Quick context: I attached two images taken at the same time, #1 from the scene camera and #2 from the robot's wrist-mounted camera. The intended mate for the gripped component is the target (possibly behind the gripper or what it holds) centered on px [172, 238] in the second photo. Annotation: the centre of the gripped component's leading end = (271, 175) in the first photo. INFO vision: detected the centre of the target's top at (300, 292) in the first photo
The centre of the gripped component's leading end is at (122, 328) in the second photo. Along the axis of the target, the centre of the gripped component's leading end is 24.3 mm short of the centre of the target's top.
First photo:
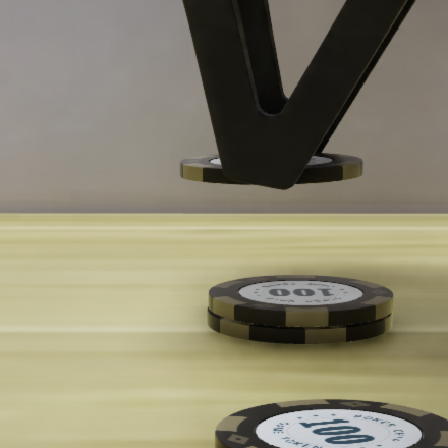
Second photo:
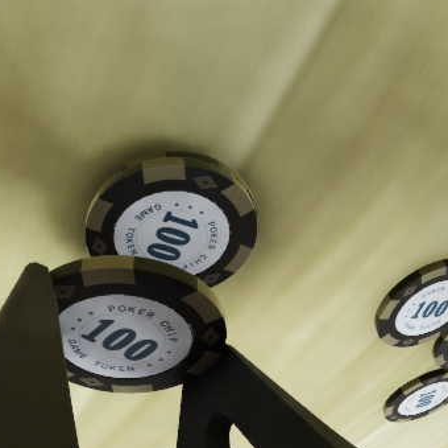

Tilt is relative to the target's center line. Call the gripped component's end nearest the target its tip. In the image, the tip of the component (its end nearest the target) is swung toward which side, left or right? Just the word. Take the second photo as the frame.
right
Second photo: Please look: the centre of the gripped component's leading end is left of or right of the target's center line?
left
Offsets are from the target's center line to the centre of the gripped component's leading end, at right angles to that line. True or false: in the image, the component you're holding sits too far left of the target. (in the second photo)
True
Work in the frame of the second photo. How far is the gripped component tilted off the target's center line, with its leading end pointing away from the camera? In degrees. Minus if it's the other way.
0
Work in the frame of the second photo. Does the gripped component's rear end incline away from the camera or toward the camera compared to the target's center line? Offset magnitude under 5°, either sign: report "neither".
neither
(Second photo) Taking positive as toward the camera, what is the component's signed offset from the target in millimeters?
-2 mm
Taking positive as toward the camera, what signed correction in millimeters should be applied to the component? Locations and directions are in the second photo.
+2 mm
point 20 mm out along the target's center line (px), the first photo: (302, 200)
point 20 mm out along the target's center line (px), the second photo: (177, 304)
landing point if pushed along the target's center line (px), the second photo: (125, 246)
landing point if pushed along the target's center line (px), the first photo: (270, 283)
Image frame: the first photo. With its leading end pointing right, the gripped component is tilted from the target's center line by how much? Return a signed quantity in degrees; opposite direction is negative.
+1
